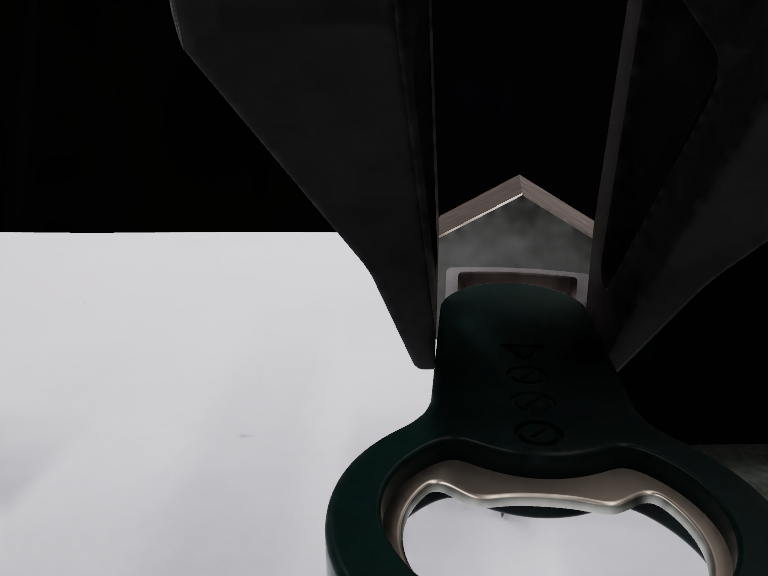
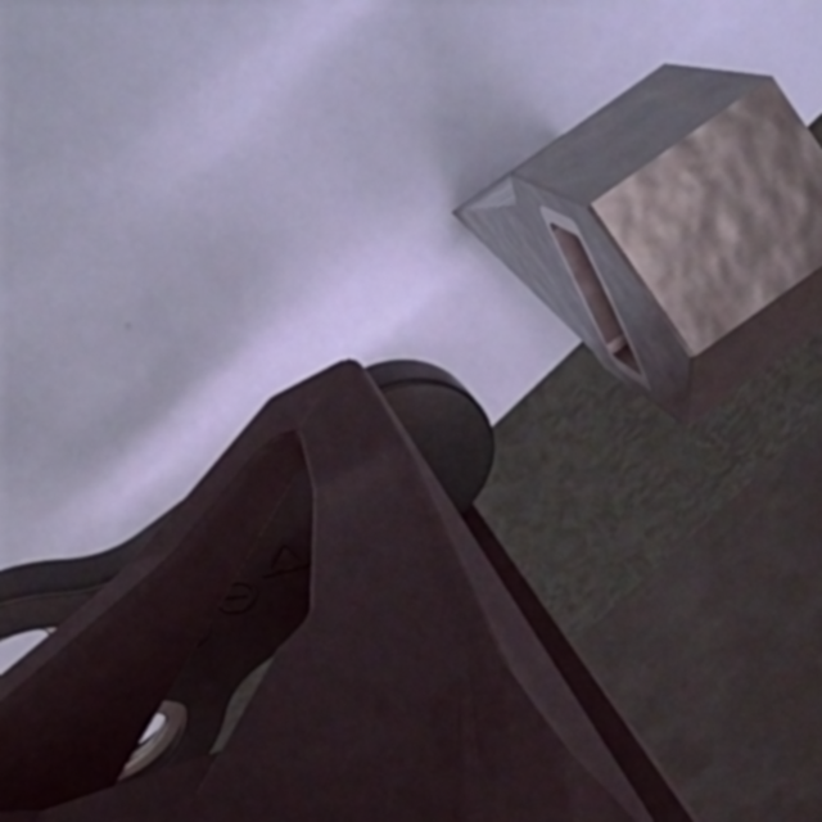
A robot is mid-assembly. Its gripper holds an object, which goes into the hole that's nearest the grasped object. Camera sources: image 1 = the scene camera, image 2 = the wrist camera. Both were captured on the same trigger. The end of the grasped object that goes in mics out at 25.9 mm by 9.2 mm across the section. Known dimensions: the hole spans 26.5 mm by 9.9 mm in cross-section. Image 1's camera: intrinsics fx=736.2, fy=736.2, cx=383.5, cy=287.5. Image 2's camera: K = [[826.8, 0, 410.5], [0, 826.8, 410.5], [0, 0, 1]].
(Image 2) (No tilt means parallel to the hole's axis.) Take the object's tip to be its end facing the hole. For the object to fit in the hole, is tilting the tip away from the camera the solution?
Yes
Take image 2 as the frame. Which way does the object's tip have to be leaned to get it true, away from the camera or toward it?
Away
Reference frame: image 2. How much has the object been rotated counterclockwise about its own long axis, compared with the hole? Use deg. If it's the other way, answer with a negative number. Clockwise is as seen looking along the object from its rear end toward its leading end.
1
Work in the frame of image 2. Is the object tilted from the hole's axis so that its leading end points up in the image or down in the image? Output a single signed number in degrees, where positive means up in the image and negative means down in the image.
1
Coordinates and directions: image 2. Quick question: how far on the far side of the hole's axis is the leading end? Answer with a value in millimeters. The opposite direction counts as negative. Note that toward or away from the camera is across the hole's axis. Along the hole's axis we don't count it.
-5.6
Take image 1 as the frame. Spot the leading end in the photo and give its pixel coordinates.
(508, 303)
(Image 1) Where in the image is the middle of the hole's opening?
(516, 293)
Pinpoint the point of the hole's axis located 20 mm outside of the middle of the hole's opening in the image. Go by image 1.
(518, 322)
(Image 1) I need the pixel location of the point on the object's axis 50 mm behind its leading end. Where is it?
(528, 433)
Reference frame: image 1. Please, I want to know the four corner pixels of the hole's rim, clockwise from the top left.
(458, 269), (578, 275), (574, 317), (456, 310)
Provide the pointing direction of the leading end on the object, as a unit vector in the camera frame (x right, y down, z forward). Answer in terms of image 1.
[0.11, -0.32, 0.94]
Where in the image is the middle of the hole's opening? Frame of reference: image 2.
(597, 301)
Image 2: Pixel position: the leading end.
(474, 397)
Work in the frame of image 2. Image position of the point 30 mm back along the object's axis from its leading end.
(302, 523)
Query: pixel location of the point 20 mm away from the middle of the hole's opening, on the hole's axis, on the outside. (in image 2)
(486, 379)
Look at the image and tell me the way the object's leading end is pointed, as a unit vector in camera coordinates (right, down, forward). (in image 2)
[0.81, -0.59, -0.03]
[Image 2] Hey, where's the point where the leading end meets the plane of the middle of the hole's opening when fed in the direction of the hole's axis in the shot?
(610, 300)
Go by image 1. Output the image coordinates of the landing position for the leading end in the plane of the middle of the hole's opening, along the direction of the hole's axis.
(507, 270)
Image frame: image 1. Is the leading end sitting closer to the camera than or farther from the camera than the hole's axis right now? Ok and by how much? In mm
Closer, 5.4 mm
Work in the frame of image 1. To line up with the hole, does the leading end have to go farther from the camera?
Yes
